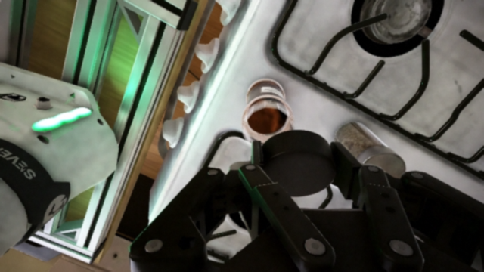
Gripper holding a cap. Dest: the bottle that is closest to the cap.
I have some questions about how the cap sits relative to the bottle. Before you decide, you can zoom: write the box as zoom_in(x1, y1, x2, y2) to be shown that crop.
zoom_in(180, 70, 340, 230)
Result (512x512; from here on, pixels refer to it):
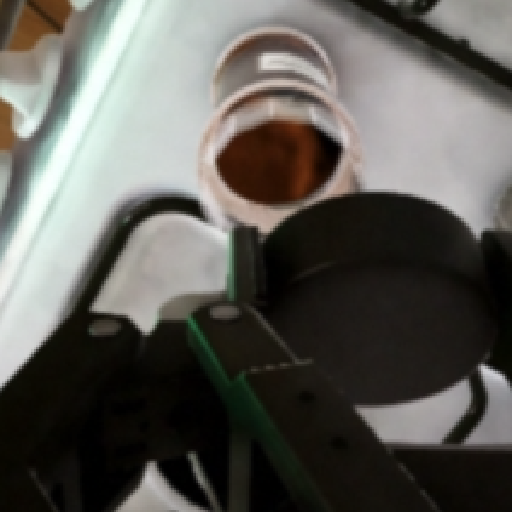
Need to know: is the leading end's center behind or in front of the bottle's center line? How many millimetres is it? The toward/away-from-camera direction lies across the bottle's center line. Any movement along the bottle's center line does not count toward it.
behind, 7.6 mm
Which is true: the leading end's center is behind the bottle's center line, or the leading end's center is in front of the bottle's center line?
behind
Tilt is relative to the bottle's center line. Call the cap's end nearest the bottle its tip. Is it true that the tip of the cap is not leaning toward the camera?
No
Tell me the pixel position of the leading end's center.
(364, 274)
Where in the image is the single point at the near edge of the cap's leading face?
(349, 192)
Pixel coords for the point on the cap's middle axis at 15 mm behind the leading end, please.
(371, 328)
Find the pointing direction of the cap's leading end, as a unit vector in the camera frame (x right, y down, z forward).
[0.06, -0.69, 0.72]
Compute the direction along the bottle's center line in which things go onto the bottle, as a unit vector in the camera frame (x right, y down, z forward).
[0.07, -0.39, 0.92]
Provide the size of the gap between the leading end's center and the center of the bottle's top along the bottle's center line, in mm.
36.9 mm
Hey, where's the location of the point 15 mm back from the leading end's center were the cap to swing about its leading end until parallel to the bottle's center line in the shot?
(374, 308)
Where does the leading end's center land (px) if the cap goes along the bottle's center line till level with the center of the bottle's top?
(346, 209)
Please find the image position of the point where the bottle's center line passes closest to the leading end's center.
(287, 256)
